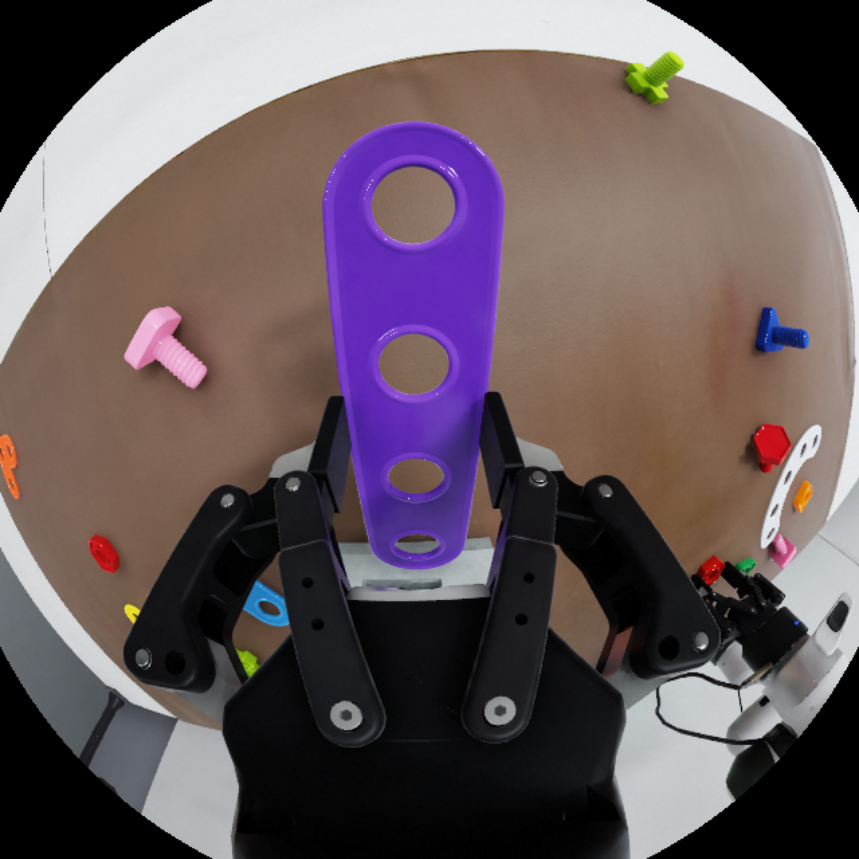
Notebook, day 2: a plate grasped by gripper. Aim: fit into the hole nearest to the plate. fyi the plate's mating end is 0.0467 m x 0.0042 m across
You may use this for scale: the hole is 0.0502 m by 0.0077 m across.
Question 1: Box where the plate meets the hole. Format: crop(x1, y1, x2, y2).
crop(200, 240, 640, 680)
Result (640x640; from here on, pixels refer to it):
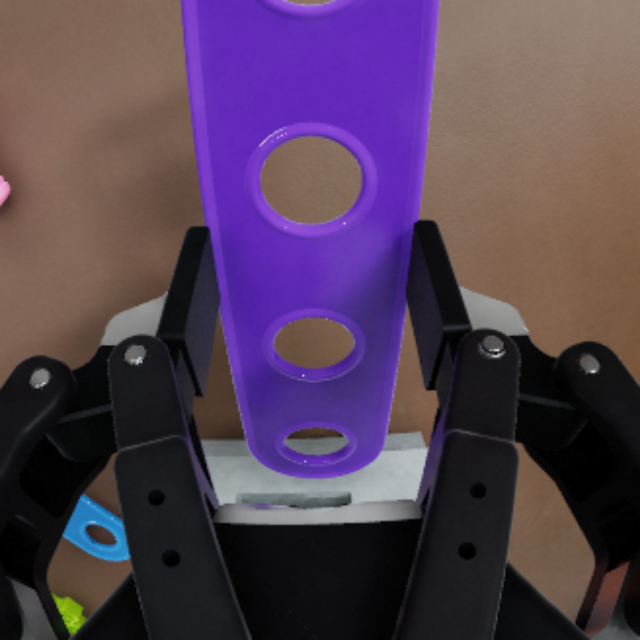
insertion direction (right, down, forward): [0.00, 0.75, 0.66]
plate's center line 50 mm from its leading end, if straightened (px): [312, 412]
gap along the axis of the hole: 11 mm
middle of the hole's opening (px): [293, 500]
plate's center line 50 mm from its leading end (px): [315, 403]
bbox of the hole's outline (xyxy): [234, 490, 352, 509]
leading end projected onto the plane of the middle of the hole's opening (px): [317, 486]
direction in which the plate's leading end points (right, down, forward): [-0.02, 0.80, 0.60]
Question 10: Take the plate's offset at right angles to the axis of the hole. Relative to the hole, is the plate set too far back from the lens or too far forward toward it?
Too far back from the lens, 5 mm.
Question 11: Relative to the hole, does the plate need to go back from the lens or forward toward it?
Forward toward the lens, 5 mm.
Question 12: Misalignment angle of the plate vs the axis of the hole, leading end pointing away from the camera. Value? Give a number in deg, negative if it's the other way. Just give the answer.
-4
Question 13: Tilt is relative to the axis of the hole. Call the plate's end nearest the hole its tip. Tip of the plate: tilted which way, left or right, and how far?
2° to the left
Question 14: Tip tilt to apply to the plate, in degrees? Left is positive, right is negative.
-2°
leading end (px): [316, 475]
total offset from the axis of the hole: 13 mm
